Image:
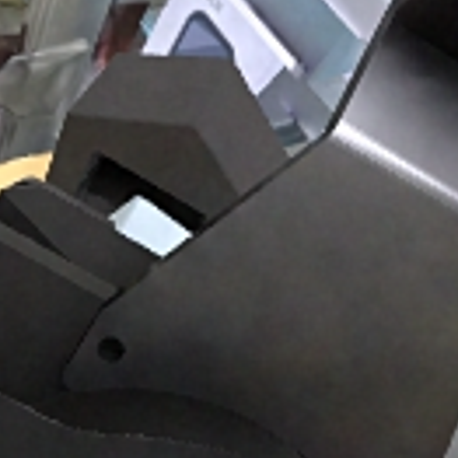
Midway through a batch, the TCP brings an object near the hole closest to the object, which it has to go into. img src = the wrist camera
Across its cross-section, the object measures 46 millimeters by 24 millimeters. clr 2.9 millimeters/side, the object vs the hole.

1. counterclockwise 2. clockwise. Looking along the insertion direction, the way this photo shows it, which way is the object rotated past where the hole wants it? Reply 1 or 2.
2
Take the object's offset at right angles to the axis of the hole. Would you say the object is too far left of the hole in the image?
No
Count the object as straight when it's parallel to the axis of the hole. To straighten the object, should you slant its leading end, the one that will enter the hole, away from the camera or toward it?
away
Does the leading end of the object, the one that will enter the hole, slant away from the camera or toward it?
toward
